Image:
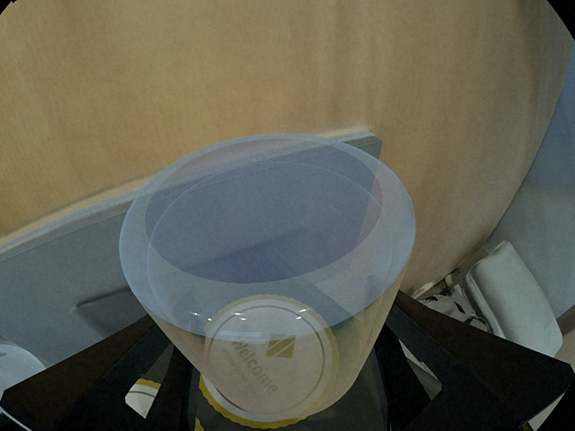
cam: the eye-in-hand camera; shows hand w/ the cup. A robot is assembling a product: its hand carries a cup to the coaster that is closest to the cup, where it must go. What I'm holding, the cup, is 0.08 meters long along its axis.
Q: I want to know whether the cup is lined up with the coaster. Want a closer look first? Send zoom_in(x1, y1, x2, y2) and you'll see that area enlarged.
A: zoom_in(90, 91, 430, 431)
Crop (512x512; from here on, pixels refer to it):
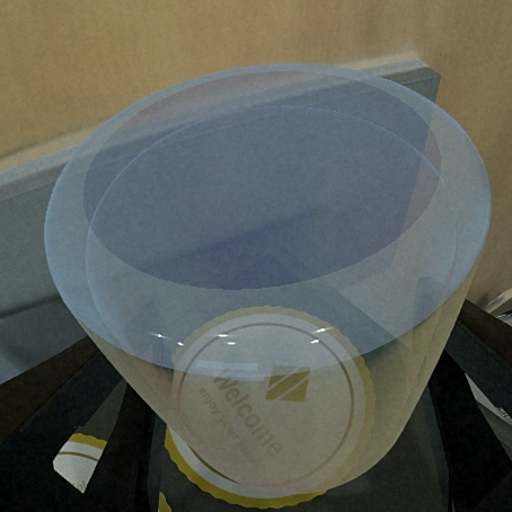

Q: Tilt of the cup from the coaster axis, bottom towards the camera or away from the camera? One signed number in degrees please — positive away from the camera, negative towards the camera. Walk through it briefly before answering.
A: If it were straight, the cup would be seen about 18° from end-on
It's seen about 23° from end-on
Its top leans 23 - 18 = 5° away from the camera, so its bottom points towards the camera
Answer: -5

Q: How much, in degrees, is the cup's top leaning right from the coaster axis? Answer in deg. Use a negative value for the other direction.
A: -1

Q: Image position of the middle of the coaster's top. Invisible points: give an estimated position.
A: (263, 400)

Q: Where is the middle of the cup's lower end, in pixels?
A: (292, 376)

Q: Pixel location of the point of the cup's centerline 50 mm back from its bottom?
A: (275, 274)

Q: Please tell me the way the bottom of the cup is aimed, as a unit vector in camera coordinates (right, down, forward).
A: [0.05, 0.77, 0.63]

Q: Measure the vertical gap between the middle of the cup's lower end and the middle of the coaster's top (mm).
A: 27.3 mm

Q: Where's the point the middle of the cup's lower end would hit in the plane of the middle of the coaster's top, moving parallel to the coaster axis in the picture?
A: (294, 399)

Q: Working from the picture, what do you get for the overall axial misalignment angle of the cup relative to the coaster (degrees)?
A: 5°
